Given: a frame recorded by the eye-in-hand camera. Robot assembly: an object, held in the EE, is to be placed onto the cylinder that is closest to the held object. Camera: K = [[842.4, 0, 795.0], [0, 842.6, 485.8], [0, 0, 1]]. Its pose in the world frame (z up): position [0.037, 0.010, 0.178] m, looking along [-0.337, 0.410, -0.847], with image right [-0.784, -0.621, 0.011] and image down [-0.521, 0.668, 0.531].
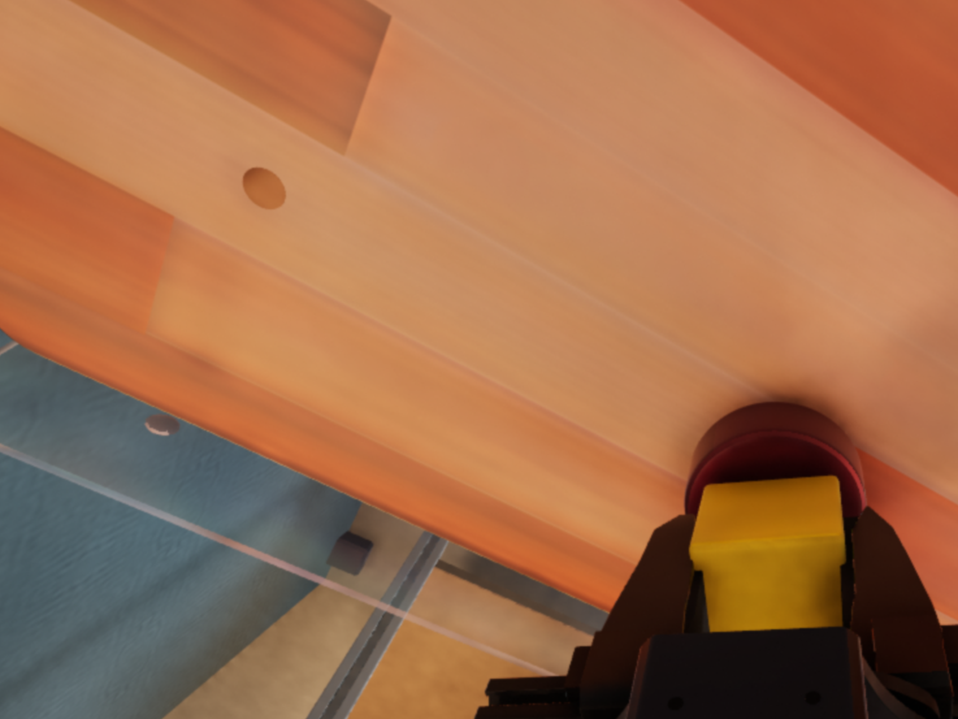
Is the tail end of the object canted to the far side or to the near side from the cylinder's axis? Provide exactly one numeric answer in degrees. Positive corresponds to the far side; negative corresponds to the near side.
-8
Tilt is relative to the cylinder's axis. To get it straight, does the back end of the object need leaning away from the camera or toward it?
Away from the camera
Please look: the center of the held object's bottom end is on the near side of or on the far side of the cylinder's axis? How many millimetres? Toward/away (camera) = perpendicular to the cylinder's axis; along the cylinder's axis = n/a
Far side, 3 mm
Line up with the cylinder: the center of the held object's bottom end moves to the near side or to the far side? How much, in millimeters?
Near side, 3 mm
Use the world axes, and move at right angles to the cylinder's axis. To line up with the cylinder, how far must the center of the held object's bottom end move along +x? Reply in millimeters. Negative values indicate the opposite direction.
2
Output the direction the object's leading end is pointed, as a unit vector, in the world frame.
[-0.10, 0.10, -0.99]
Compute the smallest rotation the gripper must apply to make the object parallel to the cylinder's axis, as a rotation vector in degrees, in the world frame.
[-5, -6, 0]
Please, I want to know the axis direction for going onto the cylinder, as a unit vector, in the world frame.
[0.00, 0.00, -1.00]
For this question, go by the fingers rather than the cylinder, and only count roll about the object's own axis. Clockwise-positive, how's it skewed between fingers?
-2°
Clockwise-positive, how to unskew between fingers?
+2°
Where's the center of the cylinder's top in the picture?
(775, 513)
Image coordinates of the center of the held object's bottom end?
(776, 536)
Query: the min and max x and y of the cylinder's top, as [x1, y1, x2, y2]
[685, 434, 864, 584]
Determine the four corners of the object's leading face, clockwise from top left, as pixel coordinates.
(703, 483), (838, 473), (845, 586), (719, 595)
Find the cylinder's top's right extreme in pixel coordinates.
(865, 514)
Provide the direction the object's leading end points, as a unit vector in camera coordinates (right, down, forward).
[0.01, -0.41, 0.91]
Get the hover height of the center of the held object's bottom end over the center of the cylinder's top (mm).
5 mm
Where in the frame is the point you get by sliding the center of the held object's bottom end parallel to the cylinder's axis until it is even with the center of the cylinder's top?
(776, 524)
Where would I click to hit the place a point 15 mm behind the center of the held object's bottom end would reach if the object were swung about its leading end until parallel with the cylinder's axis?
(776, 577)
